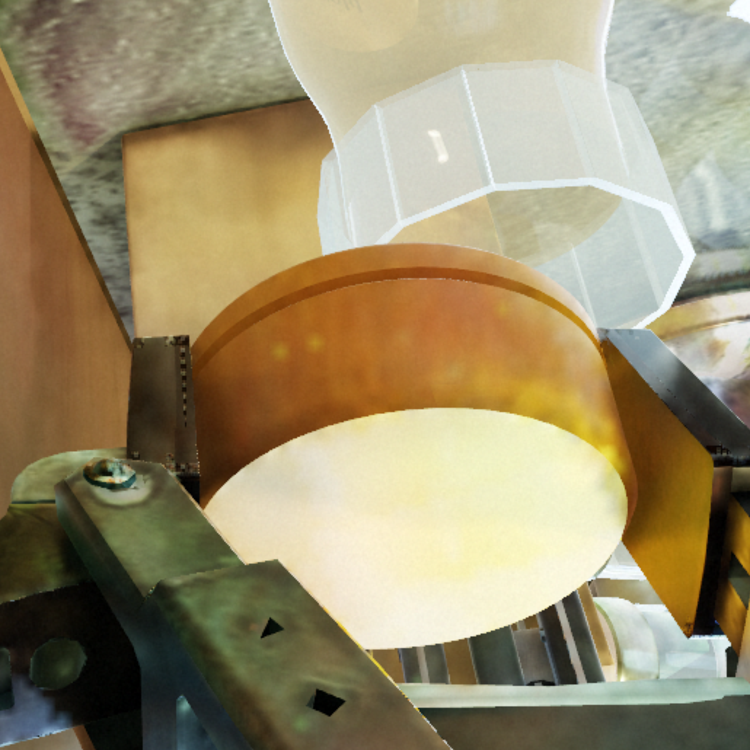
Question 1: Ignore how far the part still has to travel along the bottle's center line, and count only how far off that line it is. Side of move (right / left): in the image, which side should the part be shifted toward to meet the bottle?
Right
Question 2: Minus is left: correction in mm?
18.4 mm
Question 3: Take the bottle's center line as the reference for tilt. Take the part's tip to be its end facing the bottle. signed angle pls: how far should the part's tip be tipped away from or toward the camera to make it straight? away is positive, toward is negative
-10°
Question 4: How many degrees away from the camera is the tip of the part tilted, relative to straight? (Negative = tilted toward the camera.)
10°
